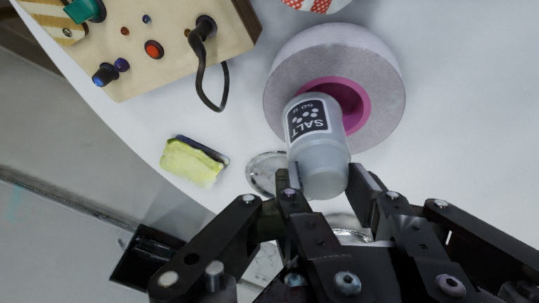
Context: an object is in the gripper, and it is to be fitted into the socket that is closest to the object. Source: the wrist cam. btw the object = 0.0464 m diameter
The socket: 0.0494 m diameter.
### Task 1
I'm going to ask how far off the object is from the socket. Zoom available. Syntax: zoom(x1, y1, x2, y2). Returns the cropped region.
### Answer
zoom(190, 30, 390, 230)
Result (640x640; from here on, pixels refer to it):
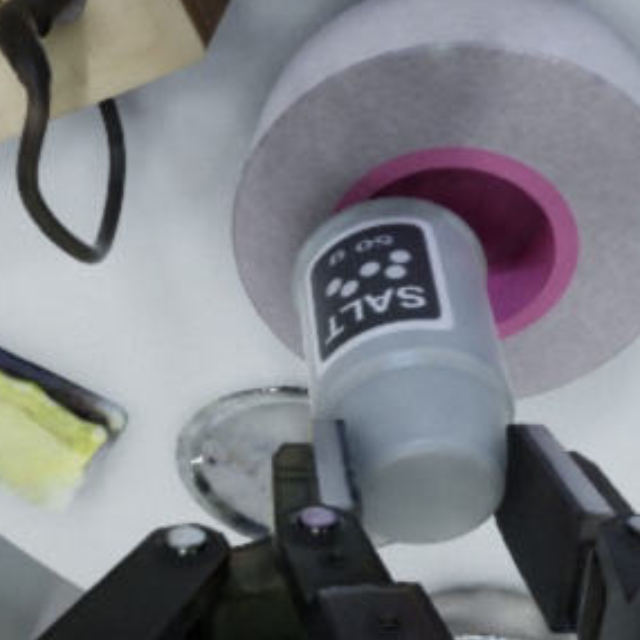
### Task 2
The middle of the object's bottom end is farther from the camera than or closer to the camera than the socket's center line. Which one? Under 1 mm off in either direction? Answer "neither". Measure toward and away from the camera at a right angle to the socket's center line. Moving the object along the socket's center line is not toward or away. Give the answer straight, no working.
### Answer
Farther
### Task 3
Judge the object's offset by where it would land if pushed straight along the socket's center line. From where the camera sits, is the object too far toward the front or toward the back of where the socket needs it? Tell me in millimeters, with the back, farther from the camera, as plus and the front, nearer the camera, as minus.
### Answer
+3.6 mm
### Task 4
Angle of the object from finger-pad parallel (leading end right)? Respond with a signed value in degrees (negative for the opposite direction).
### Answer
0
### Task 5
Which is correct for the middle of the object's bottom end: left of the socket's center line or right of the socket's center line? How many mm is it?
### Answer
Left, 13.6 mm
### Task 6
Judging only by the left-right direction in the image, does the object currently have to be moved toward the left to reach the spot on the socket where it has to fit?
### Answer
No
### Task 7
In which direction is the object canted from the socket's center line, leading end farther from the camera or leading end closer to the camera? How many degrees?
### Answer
Farther, 5 degrees
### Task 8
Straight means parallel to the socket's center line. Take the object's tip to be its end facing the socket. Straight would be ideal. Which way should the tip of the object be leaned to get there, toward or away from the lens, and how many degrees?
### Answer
Toward the lens, 5°
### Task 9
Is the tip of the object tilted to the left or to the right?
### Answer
The tip is tilted to the left.
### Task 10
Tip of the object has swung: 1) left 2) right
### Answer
1
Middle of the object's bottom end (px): (387, 279)
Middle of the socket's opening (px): (447, 257)
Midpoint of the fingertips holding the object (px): (417, 465)
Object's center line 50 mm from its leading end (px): (412, 422)
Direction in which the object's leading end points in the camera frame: [0.01, -0.66, 0.75]
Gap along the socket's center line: 5.3 mm
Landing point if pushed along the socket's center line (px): (388, 265)
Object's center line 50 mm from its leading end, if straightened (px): (367, 434)
